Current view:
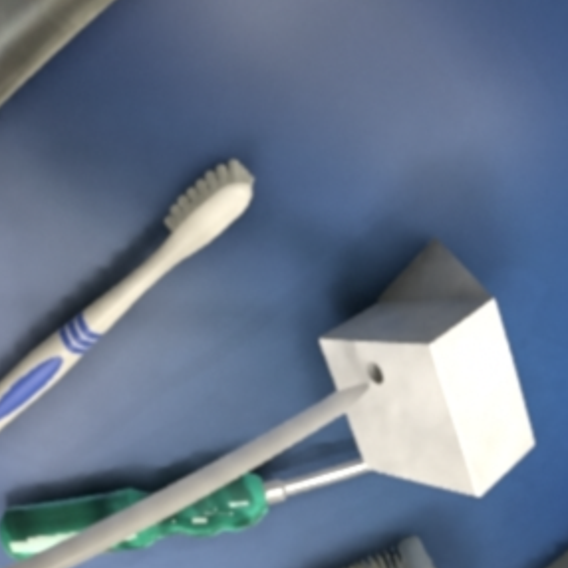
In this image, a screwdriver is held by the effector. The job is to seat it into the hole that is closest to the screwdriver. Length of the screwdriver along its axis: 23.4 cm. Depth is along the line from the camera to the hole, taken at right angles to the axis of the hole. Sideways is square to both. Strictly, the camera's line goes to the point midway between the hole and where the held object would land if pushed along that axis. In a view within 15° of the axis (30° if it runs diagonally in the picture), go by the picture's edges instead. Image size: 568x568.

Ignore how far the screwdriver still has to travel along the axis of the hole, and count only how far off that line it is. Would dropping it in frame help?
No

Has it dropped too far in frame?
Yes

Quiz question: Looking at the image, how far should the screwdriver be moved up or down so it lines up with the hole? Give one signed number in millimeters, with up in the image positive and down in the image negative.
+1.8 mm

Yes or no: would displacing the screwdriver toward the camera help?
Yes

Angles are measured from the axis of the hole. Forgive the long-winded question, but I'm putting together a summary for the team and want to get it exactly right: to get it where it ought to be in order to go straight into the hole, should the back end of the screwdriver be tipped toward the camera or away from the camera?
Away
